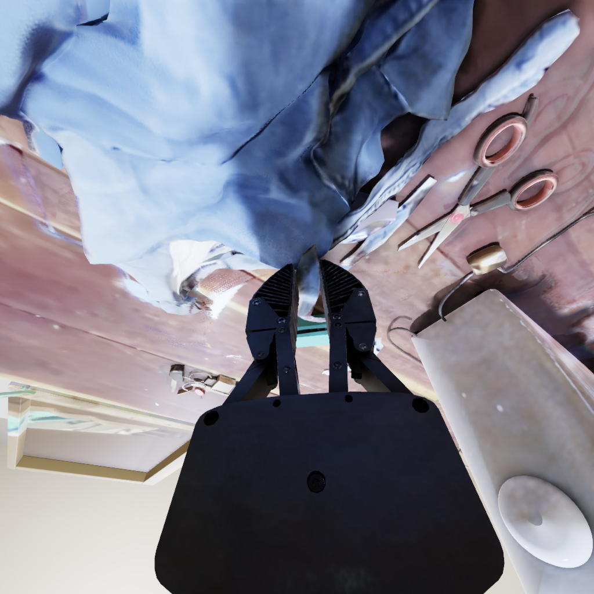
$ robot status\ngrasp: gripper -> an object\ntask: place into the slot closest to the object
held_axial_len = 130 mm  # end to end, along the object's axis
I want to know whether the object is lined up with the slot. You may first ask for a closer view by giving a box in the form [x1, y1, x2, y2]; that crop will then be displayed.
[240, 210, 380, 350]
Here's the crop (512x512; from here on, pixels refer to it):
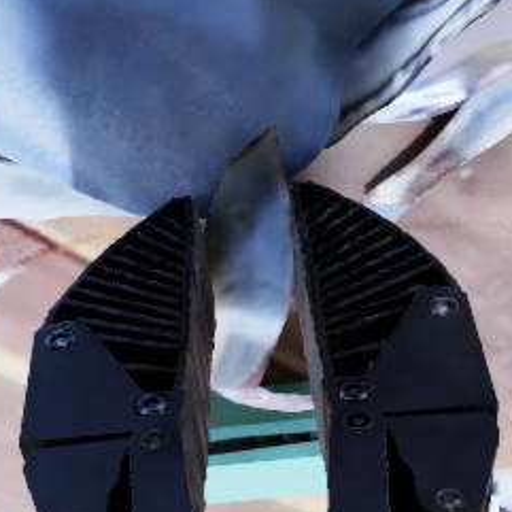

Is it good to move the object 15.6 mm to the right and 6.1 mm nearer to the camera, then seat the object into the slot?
No. That move goes the wrong way. Shift the object 15.6 mm to the left and 6.1 mm nearer to the camera. Then slide it straight in.

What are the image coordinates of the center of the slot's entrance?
(255, 442)

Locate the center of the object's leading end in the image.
(300, 409)

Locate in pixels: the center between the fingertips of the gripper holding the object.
(249, 242)

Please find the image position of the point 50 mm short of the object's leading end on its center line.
(289, 333)

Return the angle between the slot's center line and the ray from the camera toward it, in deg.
23°

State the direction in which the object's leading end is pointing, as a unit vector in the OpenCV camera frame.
[0.15, 0.47, 0.87]

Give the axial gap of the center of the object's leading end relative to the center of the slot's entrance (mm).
1.5 mm

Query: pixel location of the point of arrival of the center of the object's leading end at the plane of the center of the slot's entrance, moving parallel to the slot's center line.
(301, 411)

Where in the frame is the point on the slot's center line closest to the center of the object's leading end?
(255, 440)

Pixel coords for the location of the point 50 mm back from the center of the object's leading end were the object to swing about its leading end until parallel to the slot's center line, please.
(285, 329)

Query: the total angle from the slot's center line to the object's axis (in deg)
2°
